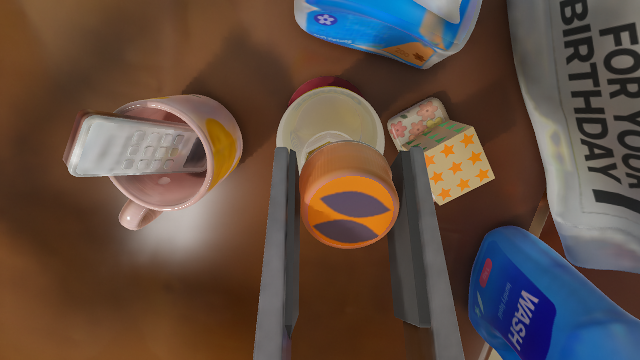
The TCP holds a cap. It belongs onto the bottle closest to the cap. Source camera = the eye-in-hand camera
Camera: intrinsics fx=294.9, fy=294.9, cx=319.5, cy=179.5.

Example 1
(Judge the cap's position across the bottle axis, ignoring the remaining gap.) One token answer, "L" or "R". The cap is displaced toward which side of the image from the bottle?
R
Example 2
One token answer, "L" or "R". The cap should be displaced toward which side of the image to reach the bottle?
L
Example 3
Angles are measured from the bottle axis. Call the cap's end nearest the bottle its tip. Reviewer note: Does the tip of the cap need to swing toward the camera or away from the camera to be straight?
The tip needs to swing 12° away from the camera.
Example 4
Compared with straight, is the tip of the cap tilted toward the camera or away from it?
The tip is tilted 12° toward the camera.
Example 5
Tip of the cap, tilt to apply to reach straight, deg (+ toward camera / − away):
-12°
